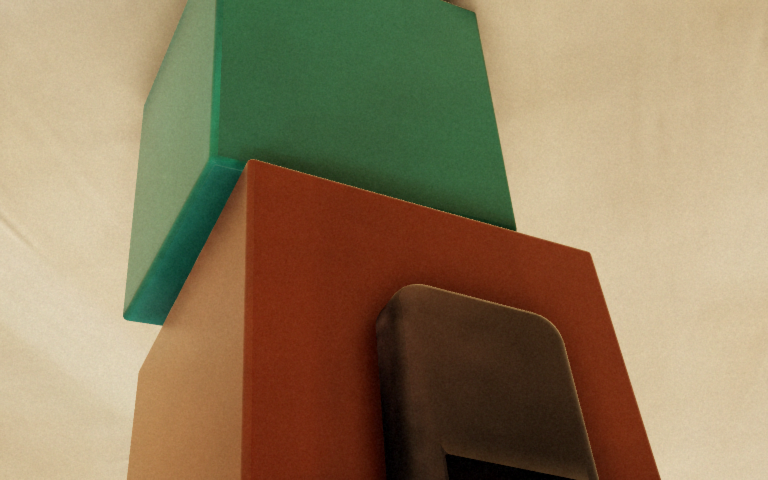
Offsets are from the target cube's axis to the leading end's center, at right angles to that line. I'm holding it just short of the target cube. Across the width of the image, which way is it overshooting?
To the right.

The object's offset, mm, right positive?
6.1 mm

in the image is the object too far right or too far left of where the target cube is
too far right

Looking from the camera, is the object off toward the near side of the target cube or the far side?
Far side

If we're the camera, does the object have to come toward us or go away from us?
toward us

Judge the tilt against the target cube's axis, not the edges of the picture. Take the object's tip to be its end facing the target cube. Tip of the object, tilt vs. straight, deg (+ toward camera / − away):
-7°

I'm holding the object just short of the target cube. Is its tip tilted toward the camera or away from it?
Away from the camera.

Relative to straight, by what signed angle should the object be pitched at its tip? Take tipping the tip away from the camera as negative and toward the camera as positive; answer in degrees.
+7°
